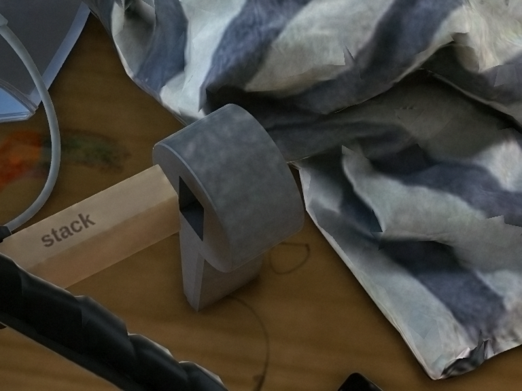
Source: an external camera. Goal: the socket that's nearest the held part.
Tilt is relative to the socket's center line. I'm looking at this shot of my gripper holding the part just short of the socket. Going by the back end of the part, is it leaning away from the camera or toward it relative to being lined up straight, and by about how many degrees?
Away from the camera, 3.9°
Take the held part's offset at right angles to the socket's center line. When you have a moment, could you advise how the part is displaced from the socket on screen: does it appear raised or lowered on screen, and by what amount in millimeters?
Raised, 6.9 mm
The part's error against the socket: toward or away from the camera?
Toward
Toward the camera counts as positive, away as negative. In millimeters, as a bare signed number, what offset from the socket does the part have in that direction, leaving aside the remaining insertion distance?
10.0
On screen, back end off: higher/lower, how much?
Higher, 3.2°
